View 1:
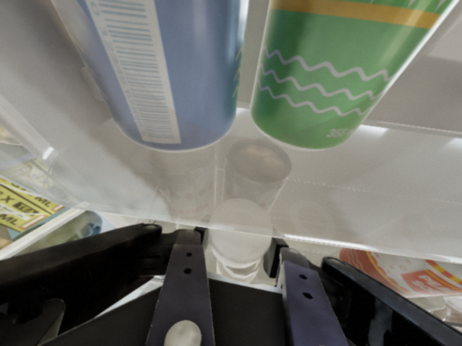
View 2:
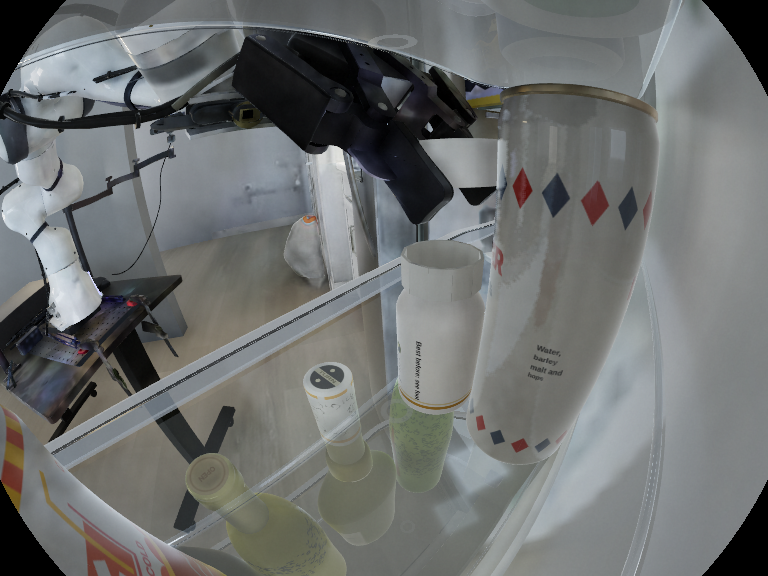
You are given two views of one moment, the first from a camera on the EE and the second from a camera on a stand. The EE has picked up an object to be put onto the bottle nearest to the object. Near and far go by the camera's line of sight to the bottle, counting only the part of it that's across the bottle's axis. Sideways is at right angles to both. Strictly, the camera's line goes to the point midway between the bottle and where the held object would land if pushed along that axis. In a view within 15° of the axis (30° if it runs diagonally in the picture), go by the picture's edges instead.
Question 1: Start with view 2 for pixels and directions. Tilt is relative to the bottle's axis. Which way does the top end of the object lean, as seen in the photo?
Left
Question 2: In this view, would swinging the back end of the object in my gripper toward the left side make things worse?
Yes
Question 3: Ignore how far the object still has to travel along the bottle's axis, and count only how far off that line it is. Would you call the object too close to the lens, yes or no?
No
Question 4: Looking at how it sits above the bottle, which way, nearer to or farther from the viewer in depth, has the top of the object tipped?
Away from the viewer
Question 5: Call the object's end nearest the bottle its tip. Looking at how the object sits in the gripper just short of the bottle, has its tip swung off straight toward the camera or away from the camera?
Its tip has swung 1.9° toward the camera.
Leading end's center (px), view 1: (237, 234)
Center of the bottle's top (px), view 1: (242, 250)
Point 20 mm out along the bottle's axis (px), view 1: (245, 243)
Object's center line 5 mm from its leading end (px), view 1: (238, 232)
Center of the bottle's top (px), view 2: (442, 252)
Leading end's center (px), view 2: (456, 182)
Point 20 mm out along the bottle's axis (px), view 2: (443, 209)
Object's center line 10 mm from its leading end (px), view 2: (455, 159)
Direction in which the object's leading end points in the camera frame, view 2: [0.09, 0.90, 0.43]
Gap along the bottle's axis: 31 mm
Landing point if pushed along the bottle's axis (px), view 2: (454, 248)
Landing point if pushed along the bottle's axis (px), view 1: (233, 247)
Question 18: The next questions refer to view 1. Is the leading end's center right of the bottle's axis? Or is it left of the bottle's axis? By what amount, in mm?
8 mm left
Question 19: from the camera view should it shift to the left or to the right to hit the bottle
to the right
